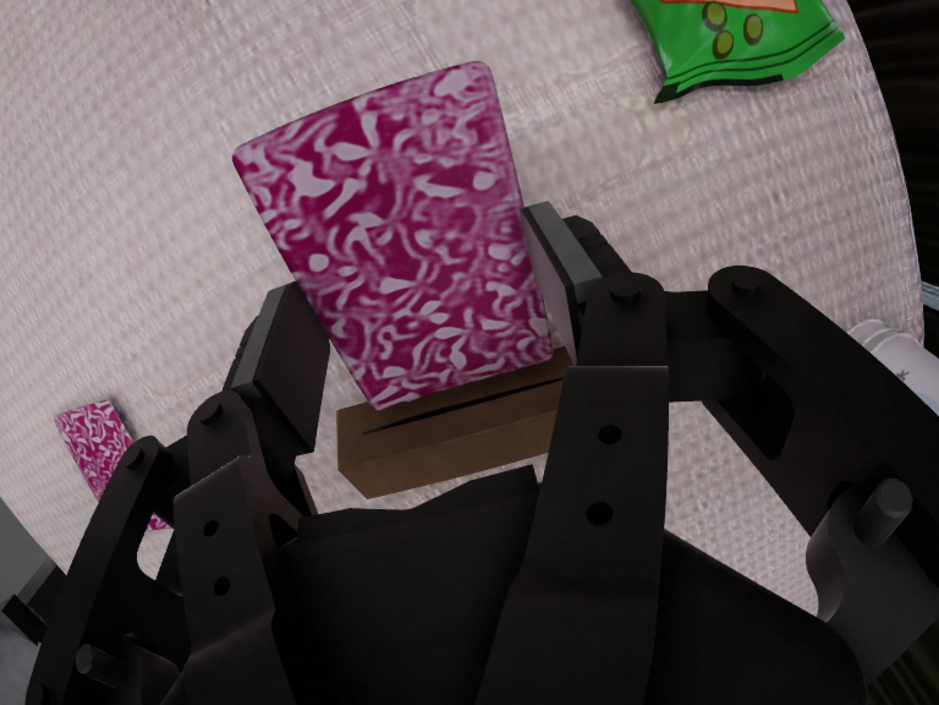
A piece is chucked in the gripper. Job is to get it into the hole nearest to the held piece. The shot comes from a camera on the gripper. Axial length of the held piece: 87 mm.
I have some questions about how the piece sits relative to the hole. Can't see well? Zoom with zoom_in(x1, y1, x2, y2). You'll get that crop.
zoom_in(230, 0, 740, 510)
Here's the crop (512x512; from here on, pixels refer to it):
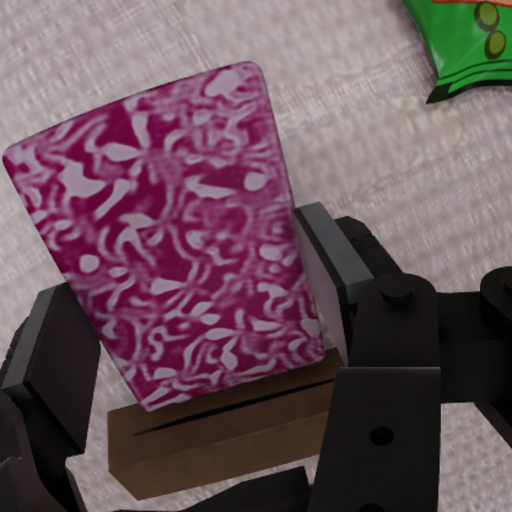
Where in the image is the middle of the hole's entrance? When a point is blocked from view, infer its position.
[241, 404]
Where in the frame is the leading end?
[234, 386]
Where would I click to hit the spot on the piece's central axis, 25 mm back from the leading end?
[209, 325]
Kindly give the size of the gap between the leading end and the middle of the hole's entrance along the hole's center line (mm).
6
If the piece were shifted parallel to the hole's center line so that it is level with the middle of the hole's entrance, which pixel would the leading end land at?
[239, 398]
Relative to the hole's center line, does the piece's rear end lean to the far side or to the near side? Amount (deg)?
6 degrees to the far side
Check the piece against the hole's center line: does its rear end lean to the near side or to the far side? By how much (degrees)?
6 degrees to the far side
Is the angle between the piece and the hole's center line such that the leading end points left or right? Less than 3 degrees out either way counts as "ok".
ok
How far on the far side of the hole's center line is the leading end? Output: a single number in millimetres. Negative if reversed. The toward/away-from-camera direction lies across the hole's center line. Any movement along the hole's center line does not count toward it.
2
